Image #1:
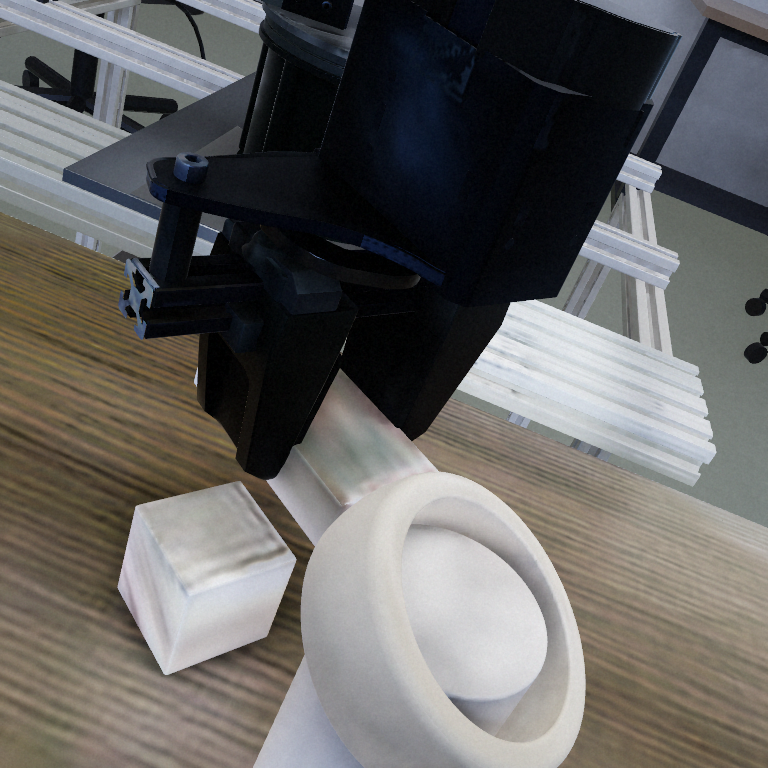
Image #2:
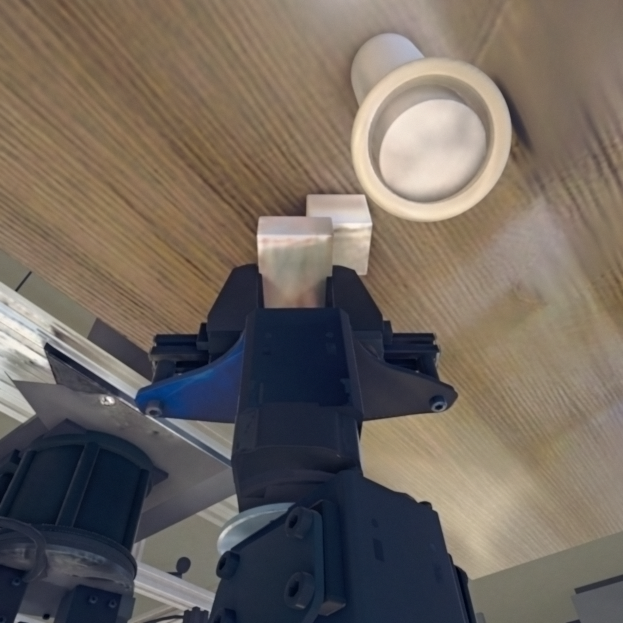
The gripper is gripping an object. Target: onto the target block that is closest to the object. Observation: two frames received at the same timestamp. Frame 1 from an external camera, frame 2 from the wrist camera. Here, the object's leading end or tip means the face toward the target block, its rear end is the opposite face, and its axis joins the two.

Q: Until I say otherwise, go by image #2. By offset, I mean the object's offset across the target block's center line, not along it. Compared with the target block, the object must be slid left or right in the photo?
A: Right

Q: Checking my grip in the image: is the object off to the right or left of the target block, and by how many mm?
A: Left, 20.1 mm
